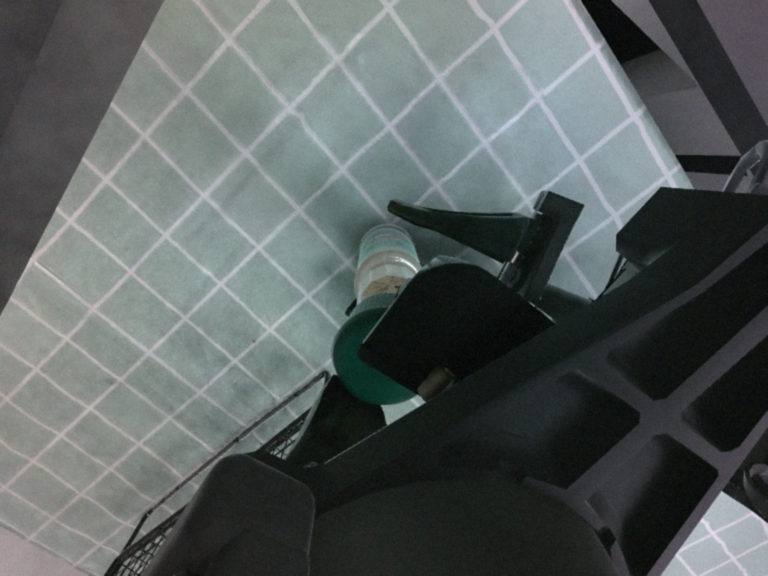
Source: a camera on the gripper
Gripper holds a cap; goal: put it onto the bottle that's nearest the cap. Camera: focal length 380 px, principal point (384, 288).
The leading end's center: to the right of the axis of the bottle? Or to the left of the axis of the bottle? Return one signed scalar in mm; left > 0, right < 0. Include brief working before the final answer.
Leading end at (388, 332), bottle at (391, 306)
Gap along the axis ≈ 21.2 mm
Pushed straight on, it lands at (387, 310)
Its miss has a component of 4.7 px left
Scale that way ≈ 2.24 px/mm
Offset = 4.7 / 2.24 = 2.1 mm
So: 2.1
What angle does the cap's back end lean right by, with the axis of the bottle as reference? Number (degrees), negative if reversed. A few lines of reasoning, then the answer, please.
Leading end at (388, 332)
10 mm back along its center line: (387, 343)
If it were straight, that would be at (389, 344)
The difference has a component of 1.9 px left
At about 2.71 px/mm, that's 1.9 / 2.71 = 0.7 mm
Its back end leans asin(0.7 / 10) = 4° that way, so its leading end points right
So: -4
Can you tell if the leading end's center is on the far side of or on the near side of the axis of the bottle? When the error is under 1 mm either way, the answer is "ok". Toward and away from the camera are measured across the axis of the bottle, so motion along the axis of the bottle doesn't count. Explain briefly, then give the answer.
Leading end at (388, 332), bottle at (391, 306)
Gap along the axis ≈ 21.2 mm
Pushed straight on, it lands at (387, 310)
Its miss has a component of 4.1 px to the far side
Scale that way ≈ 2.07 px/mm
Offset = 4.1 / 2.07 = 2.0 mm
So: Far side
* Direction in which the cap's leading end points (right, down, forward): [0.05, -0.31, 0.95]
